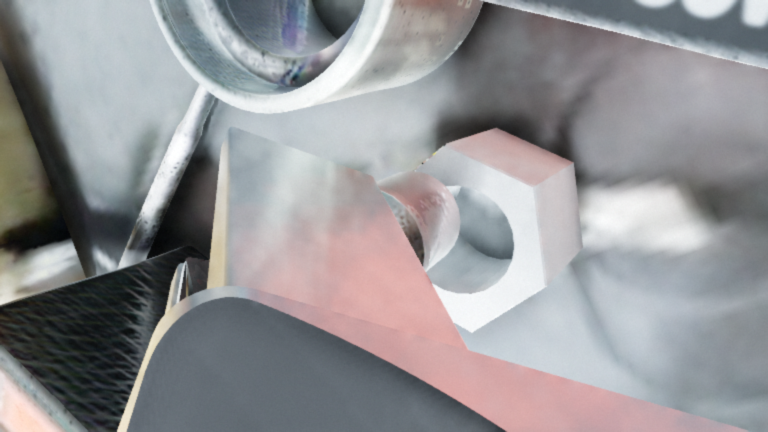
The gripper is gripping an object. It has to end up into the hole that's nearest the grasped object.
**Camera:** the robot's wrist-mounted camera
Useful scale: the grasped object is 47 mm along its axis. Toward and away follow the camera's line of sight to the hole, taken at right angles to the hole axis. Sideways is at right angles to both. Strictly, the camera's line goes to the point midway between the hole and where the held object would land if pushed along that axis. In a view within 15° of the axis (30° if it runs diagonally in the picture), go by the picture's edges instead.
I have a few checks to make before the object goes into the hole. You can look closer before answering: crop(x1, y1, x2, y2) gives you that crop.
crop(290, 30, 590, 330)
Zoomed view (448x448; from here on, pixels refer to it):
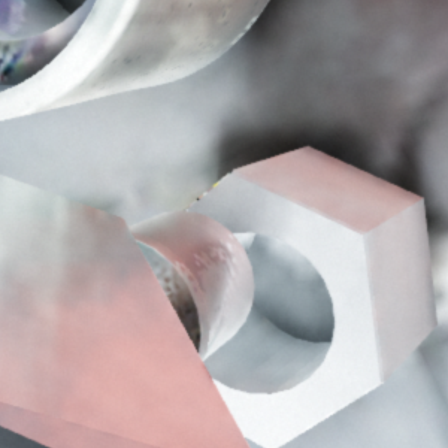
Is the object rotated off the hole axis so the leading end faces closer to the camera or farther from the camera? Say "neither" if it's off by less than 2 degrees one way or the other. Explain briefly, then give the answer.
If it were straight, the object would be seen about 29° from end-on
It's seen about 25° from end-on
Its back end leans 29 - 25 = 4° closer to the camera, so its leading end points farther from the camera
Final answer: farther
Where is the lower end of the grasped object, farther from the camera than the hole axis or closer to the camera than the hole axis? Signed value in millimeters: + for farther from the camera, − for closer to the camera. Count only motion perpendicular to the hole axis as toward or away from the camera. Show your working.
Leading end at (183, 282), hole at (251, 314)
Gap along the axis ≈ 10.7 mm
Pushed straight in, it lands at (216, 265)
Its miss has a component of 6.3 px farther from the camera
Scale that way ≈ 6.36 px/mm
Offset = 6.3 / 6.36 = 1.0 mm
Final answer: +1.0
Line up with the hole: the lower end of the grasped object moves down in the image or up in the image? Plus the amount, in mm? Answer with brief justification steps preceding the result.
Leading end at (183, 282), hole at (251, 314)
Gap along the axis ≈ 10.7 mm
Pushed straight in, it lands at (216, 265)
Its miss has a component of 59.6 px up in the image
Scale that way ≈ 7.1 px/mm
Offset = 59.6 / 7.1 = 8.4 mm
Final answer: down, 8.4 mm
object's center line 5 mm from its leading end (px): (169, 289)
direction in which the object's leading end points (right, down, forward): [0.40, -0.20, 0.90]
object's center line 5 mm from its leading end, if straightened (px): (166, 290)
